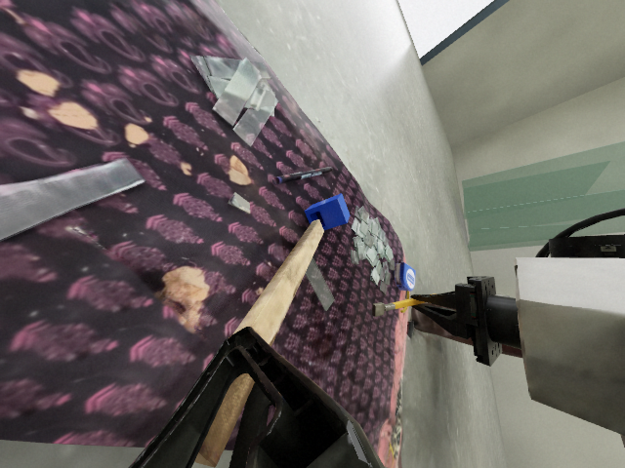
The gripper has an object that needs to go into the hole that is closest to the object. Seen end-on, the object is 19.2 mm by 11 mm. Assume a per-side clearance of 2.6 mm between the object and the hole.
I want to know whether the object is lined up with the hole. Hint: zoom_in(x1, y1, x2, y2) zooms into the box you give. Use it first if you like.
zoom_in(270, 180, 370, 280)
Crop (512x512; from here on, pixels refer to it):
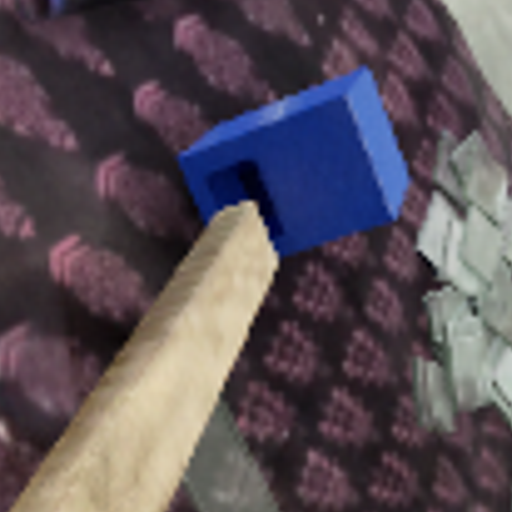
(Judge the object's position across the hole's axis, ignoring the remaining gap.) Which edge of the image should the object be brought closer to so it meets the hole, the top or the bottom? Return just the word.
top
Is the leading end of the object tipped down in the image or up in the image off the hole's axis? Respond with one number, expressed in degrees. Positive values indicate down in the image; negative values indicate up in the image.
-2
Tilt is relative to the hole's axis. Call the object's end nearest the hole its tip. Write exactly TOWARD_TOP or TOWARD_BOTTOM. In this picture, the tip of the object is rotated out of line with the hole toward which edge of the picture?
TOWARD_TOP
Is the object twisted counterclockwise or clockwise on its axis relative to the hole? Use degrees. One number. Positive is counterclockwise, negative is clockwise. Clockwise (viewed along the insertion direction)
-2
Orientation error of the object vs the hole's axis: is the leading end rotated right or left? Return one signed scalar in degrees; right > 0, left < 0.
-2
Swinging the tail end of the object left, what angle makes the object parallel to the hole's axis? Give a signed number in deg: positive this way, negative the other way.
2
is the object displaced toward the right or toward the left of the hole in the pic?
toward the right
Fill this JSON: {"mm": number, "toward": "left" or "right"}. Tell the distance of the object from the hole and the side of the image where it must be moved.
{"mm": 6, "toward": "left"}
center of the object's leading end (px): (248, 237)
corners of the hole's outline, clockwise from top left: (203, 175), (253, 156), (285, 234), (236, 251)
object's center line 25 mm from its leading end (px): (227, 274)
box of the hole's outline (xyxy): [203, 156, 285, 251]
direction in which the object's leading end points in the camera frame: [0.23, -0.39, 0.89]
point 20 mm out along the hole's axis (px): (226, 227)
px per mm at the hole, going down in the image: 3.3
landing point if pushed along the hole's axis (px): (263, 216)
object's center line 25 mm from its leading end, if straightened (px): (223, 271)
